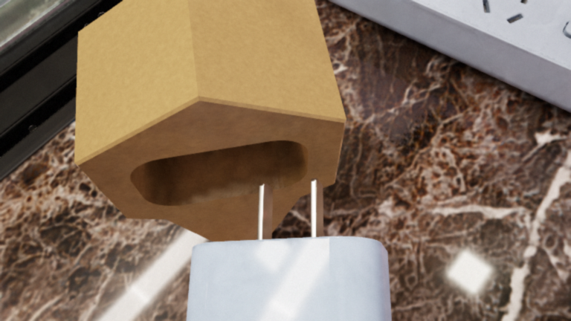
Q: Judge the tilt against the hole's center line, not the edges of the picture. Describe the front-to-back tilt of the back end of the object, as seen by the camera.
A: Leaning away from the camera

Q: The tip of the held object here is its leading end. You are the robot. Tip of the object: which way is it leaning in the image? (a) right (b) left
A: a

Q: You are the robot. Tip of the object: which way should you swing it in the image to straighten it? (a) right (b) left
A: b

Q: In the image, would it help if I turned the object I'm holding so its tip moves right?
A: No

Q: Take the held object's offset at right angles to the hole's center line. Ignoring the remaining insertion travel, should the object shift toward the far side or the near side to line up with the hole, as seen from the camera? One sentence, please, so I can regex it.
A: It should shift toward the far side.

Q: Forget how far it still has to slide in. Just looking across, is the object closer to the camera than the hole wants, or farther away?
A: closer

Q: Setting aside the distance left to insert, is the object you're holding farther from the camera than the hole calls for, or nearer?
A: Nearer

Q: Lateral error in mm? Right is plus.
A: 16.1 mm
